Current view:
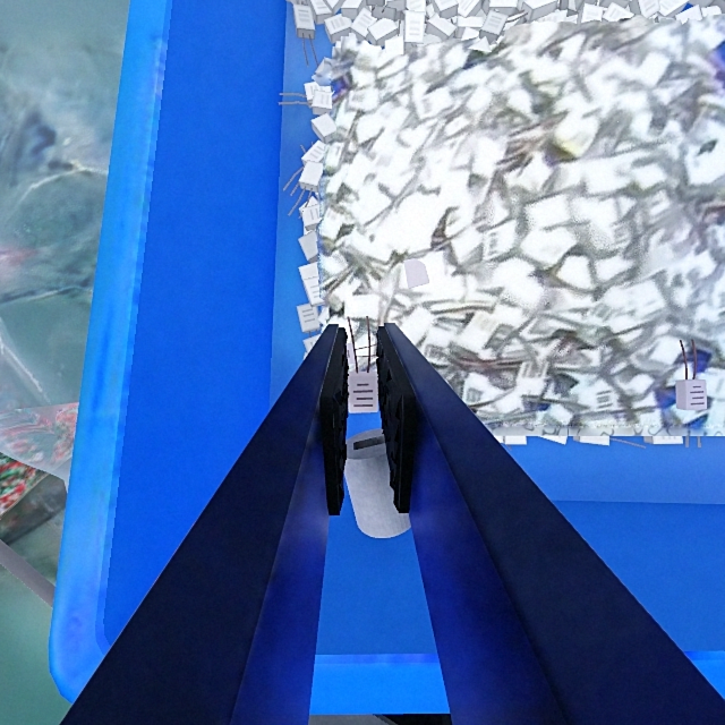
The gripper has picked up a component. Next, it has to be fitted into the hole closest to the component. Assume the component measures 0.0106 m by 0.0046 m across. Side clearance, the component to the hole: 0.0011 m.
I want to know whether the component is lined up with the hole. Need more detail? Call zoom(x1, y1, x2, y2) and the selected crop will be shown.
zoom(250, 300, 470, 520)
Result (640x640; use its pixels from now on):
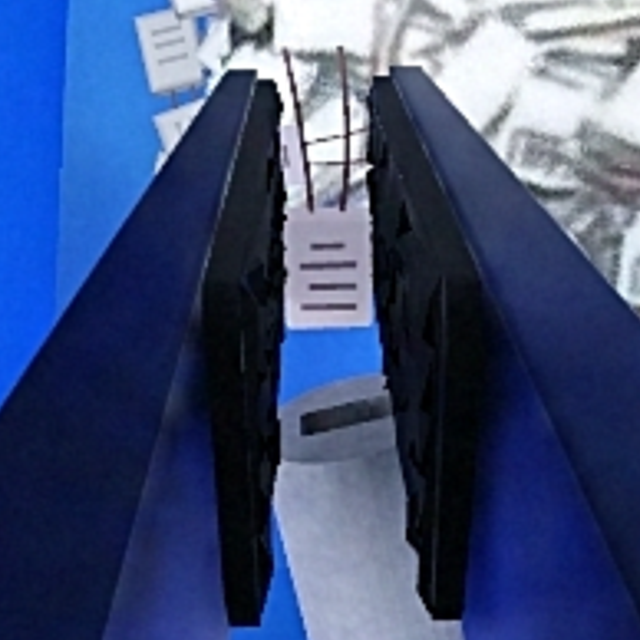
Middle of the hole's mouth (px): [350, 413]
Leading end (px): [328, 320]
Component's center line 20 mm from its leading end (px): [326, 169]
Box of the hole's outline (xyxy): [300, 391, 403, 437]
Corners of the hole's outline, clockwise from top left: [300, 414], [396, 391], [403, 413], [300, 437]
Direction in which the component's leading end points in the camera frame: [0.02, 0.94, 0.35]
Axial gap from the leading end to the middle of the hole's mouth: 11.9 mm
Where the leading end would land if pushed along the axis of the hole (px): [350, 408]
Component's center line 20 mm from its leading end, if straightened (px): [291, 165]
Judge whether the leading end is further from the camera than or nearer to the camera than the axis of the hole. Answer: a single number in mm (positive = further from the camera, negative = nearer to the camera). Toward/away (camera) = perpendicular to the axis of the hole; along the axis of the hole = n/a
1.7
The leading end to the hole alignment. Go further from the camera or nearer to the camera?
Nearer
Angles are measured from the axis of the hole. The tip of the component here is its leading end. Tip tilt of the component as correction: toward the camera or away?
As correction, the tip should be tilted 14° toward the camera.
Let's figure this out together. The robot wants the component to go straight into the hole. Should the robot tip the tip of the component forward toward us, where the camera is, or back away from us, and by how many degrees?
Forward toward us, 14 degrees.
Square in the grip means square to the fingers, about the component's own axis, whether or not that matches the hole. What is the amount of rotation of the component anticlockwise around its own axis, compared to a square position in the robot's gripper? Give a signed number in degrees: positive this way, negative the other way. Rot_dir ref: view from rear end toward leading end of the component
0
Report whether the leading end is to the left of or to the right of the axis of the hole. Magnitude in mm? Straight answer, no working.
0.2 mm right
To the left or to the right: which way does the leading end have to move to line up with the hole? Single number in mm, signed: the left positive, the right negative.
0.2
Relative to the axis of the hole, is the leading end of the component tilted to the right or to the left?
Left
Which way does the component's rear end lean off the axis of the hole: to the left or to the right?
Right
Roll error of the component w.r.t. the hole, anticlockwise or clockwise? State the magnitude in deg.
2° clockwise
